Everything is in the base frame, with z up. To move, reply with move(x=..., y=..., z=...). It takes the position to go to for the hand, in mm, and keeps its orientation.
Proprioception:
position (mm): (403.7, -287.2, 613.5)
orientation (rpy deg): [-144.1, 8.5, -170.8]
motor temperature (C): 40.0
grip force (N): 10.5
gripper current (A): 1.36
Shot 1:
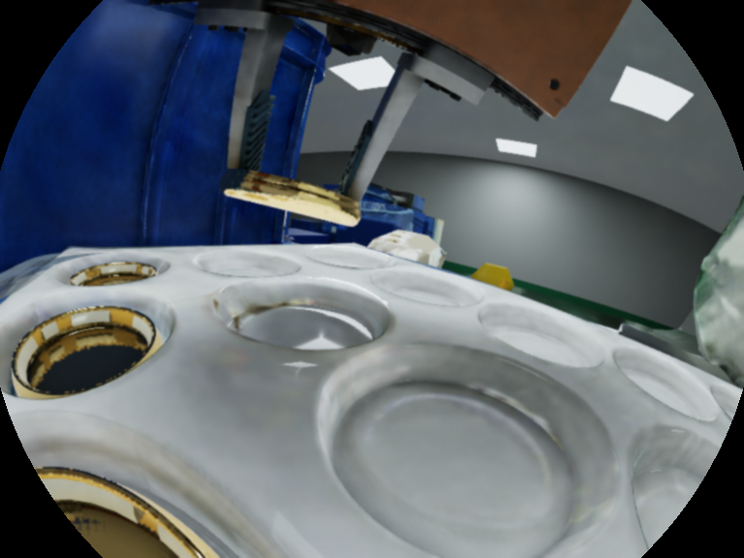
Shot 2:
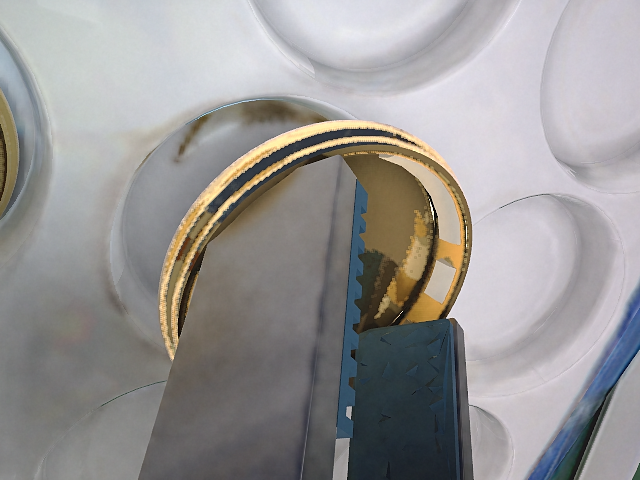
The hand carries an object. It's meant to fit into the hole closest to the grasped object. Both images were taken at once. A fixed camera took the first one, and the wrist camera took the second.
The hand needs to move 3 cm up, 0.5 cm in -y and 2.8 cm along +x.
move(x=431.7, y=-292.2, z=643.5)
